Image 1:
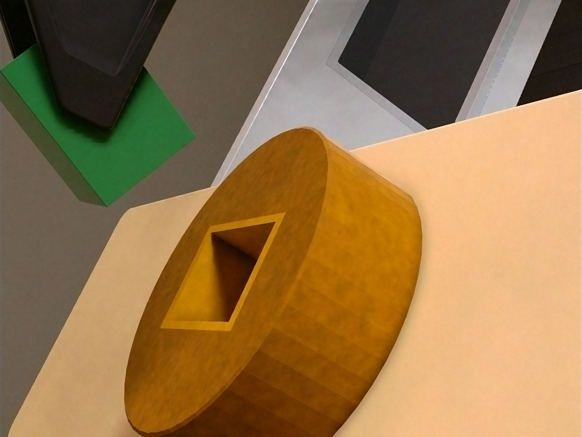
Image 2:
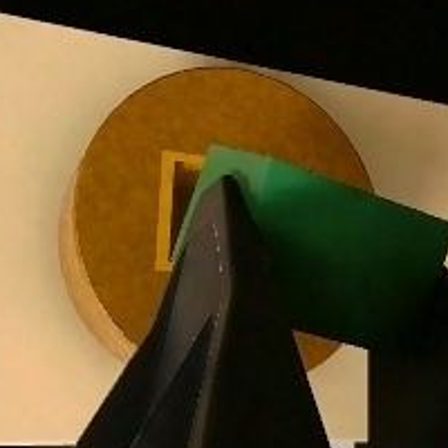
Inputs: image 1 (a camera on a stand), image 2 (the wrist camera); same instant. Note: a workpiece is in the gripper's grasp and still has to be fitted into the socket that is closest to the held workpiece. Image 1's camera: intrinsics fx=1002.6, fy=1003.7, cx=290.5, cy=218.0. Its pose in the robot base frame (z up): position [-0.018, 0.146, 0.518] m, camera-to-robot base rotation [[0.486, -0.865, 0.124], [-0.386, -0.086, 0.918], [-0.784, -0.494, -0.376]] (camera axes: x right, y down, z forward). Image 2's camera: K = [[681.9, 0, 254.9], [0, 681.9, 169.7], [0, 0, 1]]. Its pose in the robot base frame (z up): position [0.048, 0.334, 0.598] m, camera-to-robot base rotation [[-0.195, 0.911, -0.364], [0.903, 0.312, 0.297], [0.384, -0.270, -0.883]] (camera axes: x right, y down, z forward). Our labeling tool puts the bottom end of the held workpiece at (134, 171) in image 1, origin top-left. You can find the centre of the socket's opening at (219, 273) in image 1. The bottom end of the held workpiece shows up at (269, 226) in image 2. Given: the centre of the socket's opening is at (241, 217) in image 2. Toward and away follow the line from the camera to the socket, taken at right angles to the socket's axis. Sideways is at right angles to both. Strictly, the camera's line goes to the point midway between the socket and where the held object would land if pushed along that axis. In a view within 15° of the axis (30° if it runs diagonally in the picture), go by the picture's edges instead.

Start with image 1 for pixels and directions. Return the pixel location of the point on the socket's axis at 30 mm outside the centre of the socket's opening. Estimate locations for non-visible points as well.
(120, 216)
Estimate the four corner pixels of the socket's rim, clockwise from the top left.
(211, 232), (275, 221), (228, 321), (167, 320)
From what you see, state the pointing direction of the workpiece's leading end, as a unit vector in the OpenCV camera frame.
[0.57, 0.78, 0.26]
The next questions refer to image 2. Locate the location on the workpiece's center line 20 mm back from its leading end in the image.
(305, 244)
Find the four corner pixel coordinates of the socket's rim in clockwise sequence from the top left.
(174, 160), (306, 178), (306, 273), (168, 261)
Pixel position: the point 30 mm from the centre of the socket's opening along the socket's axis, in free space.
(288, 191)
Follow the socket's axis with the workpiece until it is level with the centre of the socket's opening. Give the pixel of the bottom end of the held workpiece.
(218, 251)
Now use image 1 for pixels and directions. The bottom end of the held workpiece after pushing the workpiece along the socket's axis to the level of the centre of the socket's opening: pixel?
(245, 238)
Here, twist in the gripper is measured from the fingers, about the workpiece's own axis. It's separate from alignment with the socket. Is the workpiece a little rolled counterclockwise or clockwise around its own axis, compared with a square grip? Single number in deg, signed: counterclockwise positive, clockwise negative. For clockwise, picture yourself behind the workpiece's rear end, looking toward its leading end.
-1
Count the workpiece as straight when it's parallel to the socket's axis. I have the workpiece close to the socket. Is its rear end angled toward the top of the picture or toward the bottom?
Top
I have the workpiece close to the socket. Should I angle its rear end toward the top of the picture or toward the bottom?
Bottom
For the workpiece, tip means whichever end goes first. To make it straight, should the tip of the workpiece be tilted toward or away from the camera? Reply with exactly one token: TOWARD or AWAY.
AWAY
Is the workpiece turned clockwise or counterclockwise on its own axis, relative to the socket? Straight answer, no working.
clockwise
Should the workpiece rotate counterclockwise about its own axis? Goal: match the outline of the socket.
yes
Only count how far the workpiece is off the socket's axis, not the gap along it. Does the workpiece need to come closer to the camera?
No.
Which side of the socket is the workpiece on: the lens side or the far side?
the lens side
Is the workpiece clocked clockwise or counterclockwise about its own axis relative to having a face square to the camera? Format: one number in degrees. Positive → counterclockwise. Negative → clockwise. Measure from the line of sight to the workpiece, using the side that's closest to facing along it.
9
